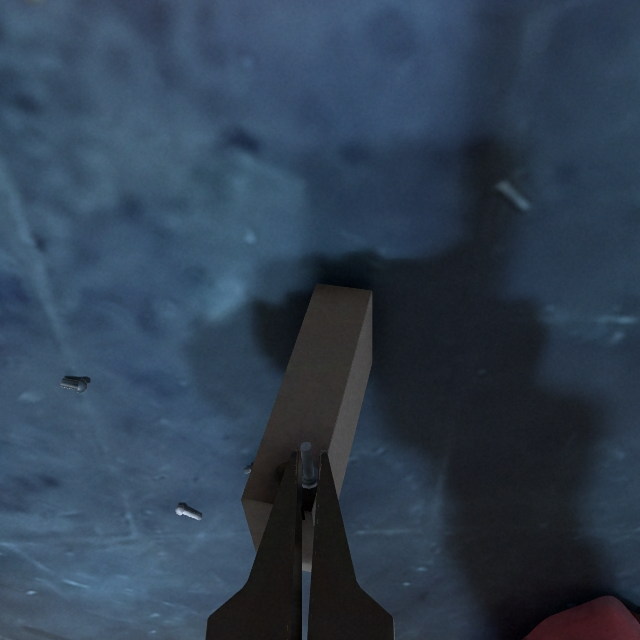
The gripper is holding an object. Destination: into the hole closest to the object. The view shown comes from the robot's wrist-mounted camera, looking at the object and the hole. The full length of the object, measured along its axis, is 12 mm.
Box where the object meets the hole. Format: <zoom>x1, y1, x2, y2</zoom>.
<zoom>250, 430, 360, 540</zoom>
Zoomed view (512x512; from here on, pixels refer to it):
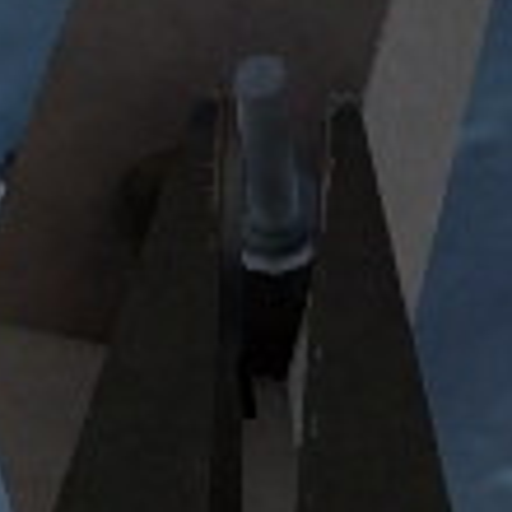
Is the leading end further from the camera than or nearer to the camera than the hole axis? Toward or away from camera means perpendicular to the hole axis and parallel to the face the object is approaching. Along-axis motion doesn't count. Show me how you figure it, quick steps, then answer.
Leading end at [279, 244], hole at [178, 207]
Gap along the axis ≈ 0.8 mm
Pushed straight in, it lands at [280, 253]
Its miss has a component of 62.9 px nearer to the camera
Scale that way ≈ 20.66 px/mm
Offset = 62.9 / 20.66 = 3.0 mm
Final answer: Nearer
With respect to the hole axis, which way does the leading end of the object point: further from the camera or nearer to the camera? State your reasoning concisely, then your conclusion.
Leading end at [279, 244]
10 mm back along its center line: [262, 97]
If it were straight, that would be at [262, 118]
The difference has a component of 21.9 px further from the camera
At about 21.41 px/mm, that's 21.9 / 21.41 = 1.0 mm
Its back end leans asin(1.0 / 10) = 6° that way, so its leading end points nearer to the camera
Final answer: Nearer
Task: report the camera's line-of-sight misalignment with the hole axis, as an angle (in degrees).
31
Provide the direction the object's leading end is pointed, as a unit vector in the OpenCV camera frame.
[0.06, 0.75, 0.66]
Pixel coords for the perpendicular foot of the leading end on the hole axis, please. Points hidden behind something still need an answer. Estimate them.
[176, 197]
